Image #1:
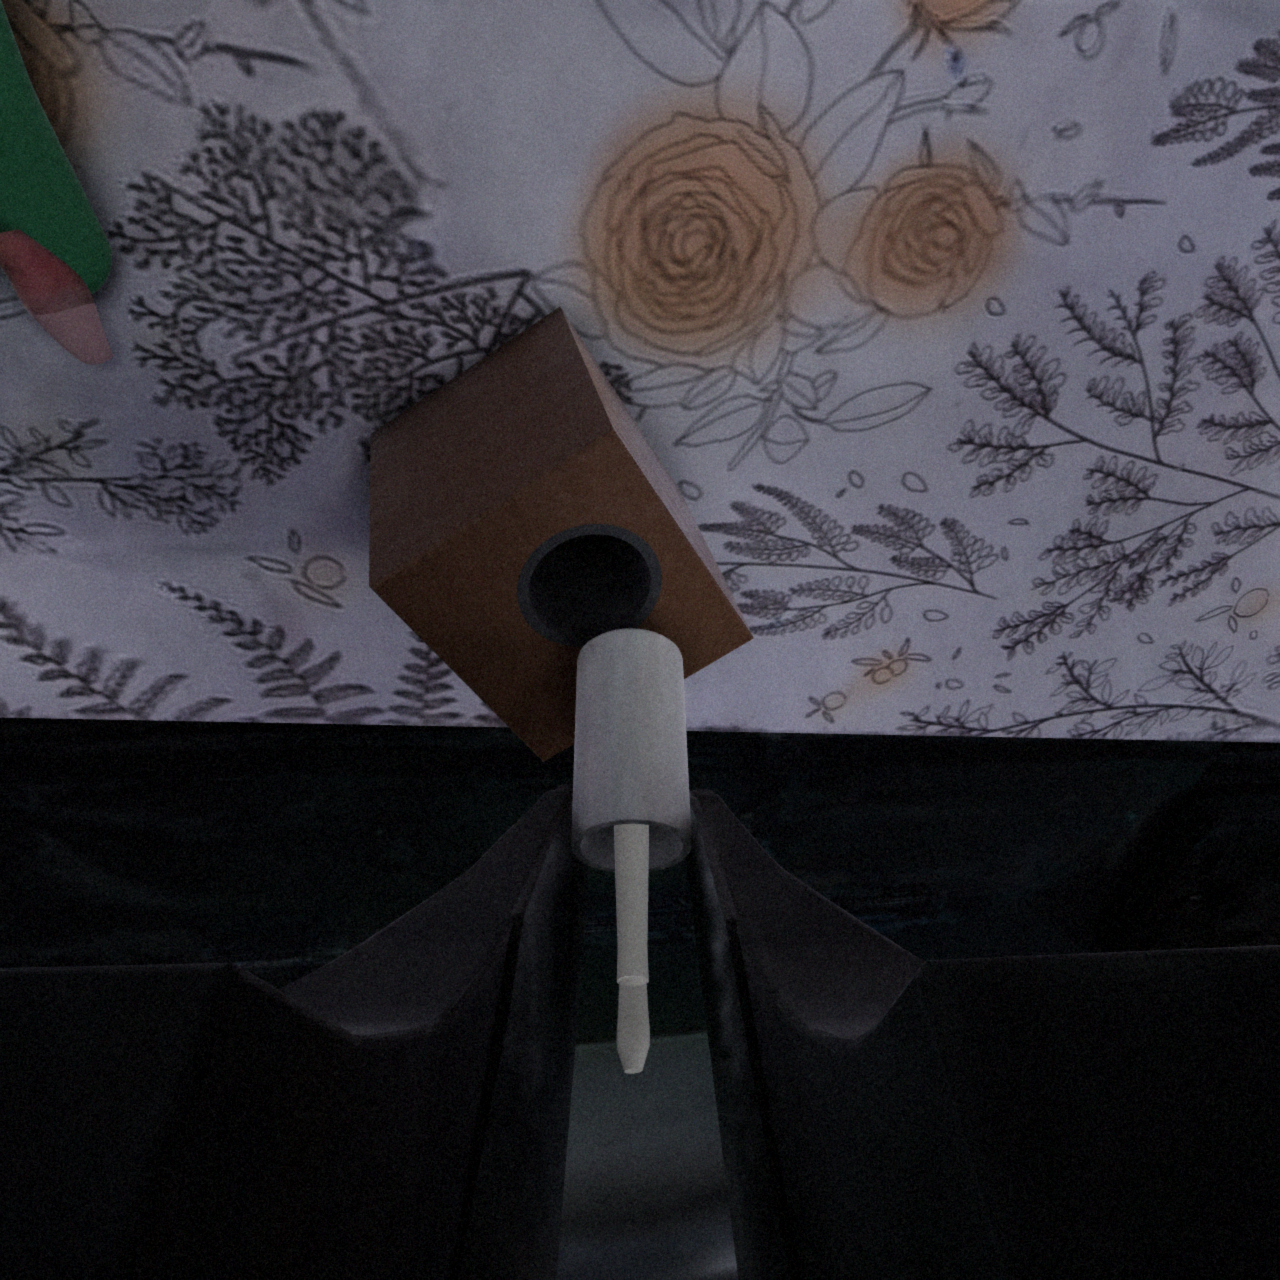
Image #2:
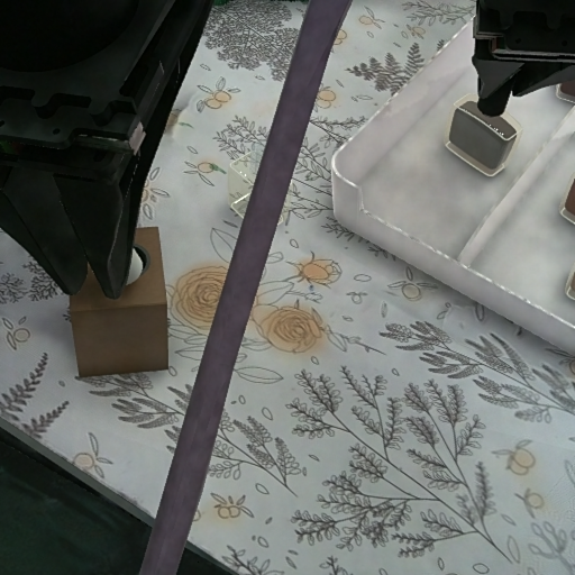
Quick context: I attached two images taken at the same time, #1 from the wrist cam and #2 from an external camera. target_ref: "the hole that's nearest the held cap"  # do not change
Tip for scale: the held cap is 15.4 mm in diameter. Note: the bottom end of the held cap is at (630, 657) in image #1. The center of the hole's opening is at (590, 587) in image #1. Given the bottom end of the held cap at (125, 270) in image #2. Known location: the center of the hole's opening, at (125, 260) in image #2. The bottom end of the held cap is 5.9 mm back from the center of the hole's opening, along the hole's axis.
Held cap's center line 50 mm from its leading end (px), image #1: (632, 1003)
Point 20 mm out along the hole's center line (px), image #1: (616, 672)
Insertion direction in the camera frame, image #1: [-0.21, -0.59, 0.78]
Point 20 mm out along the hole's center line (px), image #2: (123, 229)
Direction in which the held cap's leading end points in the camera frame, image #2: [0.19, 0.47, 0.86]
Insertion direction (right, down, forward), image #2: [-0.08, 0.63, 0.78]
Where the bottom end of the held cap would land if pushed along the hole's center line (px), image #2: (126, 279)
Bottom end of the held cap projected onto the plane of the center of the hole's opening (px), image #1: (622, 634)

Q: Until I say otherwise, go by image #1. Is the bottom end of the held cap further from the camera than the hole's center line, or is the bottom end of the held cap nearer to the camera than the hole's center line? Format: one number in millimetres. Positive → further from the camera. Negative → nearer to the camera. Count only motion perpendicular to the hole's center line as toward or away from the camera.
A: 9.9

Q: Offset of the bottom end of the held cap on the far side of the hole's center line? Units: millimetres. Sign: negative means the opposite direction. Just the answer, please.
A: 9.9

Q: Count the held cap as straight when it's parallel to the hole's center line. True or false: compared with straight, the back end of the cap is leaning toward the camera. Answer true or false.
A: false

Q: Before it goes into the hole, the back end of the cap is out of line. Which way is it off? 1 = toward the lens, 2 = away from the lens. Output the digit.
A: 2

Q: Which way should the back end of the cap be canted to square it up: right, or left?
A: It should be canted right.

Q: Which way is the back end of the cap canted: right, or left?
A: It's canted left.

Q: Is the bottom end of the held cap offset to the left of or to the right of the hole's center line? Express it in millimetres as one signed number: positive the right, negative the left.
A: 2.4

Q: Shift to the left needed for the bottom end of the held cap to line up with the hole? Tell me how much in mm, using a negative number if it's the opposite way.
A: 2.4

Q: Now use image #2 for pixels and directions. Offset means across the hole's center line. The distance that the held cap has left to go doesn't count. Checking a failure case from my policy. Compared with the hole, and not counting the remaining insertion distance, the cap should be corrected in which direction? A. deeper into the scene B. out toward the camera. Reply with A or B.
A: A

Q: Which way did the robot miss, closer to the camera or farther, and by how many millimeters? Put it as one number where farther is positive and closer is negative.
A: -10.2 mm
